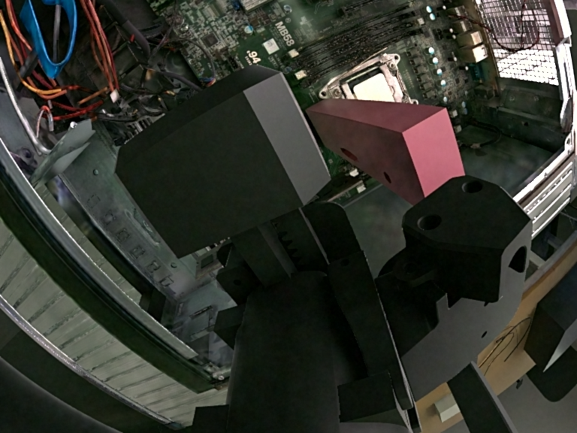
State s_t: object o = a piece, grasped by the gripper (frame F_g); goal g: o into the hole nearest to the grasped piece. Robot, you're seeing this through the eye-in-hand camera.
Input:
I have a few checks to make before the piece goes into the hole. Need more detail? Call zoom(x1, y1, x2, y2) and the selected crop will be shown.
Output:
zoom(280, 110, 390, 220)
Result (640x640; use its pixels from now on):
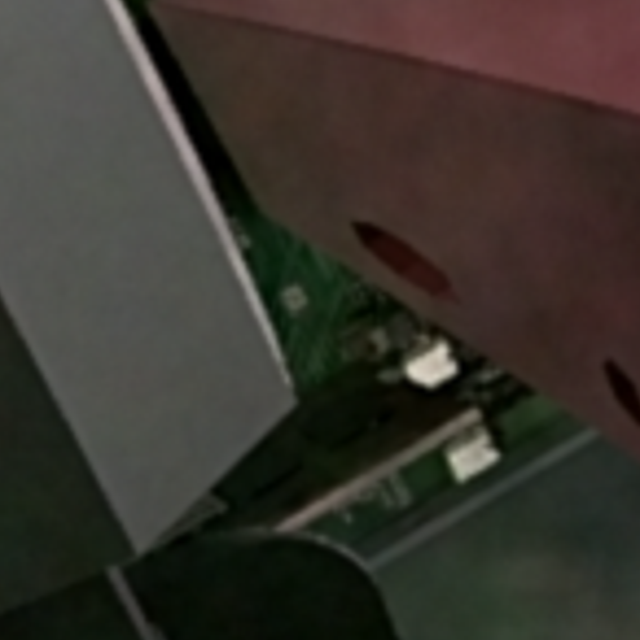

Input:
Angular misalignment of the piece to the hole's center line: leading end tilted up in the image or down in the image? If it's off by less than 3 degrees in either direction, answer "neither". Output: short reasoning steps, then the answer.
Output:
Leading end at (419, 384)
30 mm back along its center line: (221, 501)
If it were straight, that would be at (217, 503)
The difference has a component of 1.0 px up in the image
At about 7.96 px/mm, that's 1.0 / 7.96 = 0.1 mm
Its rear end leans asin(0.1 / 30) = 0° that way
Answer: neither

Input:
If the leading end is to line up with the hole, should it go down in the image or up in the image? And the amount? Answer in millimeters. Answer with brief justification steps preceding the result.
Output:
Leading end at (419, 384), hole at (401, 259)
Gap along the axis ≈ 7.3 mm
Pushed straight in, it lands at (466, 356)
Its miss has a component of 117.3 px down in the image
Scale that way ≈ 7.74 px/mm
Offset = 117.3 / 7.74 = 15.2 mm
Answer: 15.2 mm up

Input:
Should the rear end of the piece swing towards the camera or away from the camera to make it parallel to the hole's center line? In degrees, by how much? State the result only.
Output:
8 degrees away
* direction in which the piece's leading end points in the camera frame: [0.86, -0.51, 0.06]
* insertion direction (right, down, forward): [0.86, -0.51, -0.08]
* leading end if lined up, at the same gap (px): (354, 286)
